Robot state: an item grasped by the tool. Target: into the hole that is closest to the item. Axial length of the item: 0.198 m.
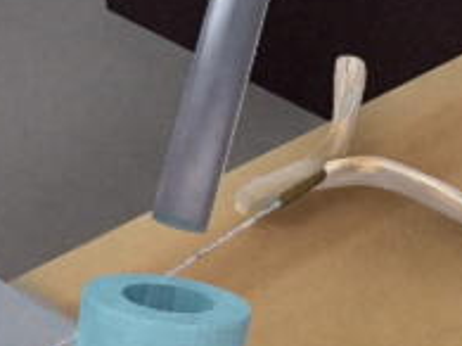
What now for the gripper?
Tilt the item's rear end 7 degrees left and 23 degrees closer to the camera, pivoting on its leading end. Then guide it straight in.

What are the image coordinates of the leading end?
(179, 224)

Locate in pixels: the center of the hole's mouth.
(168, 297)

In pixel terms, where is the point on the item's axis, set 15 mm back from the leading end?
(211, 105)

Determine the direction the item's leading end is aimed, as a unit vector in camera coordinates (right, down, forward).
[-0.24, 0.95, -0.20]

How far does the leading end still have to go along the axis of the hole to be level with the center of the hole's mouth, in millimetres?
9.1 mm

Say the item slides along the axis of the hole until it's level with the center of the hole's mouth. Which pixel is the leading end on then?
(168, 298)
